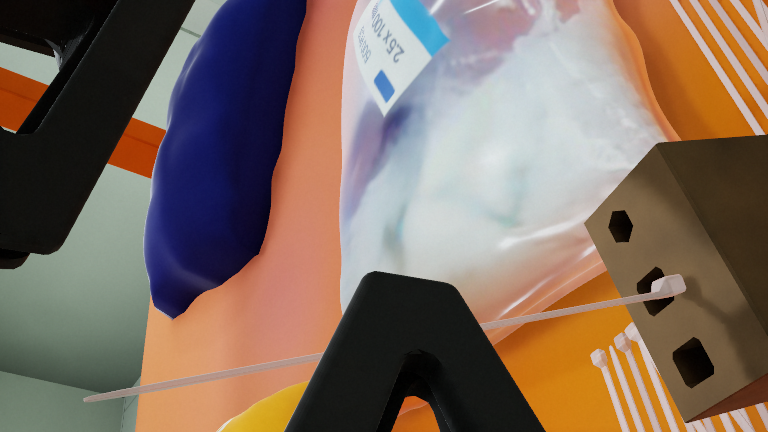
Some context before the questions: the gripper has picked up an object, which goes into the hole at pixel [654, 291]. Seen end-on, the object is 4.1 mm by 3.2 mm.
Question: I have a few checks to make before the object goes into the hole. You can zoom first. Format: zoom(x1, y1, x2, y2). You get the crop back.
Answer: zoom(458, 90, 768, 400)
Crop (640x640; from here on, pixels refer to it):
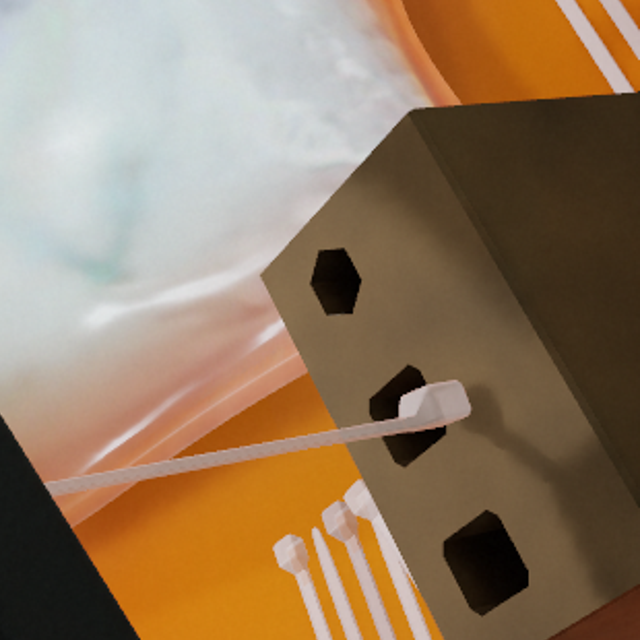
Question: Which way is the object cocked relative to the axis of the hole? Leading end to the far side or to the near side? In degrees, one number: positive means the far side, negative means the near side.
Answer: 0
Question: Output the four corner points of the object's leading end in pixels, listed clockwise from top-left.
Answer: [431, 391], [464, 377], [477, 413], [444, 426]
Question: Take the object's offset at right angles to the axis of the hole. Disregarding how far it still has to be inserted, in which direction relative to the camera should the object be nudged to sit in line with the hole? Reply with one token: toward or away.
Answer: away
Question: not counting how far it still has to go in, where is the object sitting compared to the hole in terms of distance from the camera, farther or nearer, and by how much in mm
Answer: nearer, 7.5 mm
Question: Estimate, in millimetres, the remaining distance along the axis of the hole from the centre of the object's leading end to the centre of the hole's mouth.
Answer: 1.5 mm
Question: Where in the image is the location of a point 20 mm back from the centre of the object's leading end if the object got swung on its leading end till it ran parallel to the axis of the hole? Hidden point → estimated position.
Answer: [265, 435]
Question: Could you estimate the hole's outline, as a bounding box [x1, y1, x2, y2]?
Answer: [364, 359, 451, 472]
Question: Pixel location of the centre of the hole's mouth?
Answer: [406, 416]
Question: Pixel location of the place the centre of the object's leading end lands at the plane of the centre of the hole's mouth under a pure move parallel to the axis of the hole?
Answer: [467, 400]
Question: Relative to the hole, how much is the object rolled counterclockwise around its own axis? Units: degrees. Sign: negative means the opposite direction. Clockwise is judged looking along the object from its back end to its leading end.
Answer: -13
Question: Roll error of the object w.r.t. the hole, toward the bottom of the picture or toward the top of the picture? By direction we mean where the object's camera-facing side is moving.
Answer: Down
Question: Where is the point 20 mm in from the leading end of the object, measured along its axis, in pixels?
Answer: [266, 436]
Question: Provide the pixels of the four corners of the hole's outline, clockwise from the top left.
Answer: [364, 403], [413, 359], [451, 429], [399, 472]
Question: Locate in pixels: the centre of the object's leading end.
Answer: [454, 402]
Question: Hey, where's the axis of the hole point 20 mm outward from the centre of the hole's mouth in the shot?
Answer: [224, 448]
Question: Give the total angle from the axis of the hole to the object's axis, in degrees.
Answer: 1°
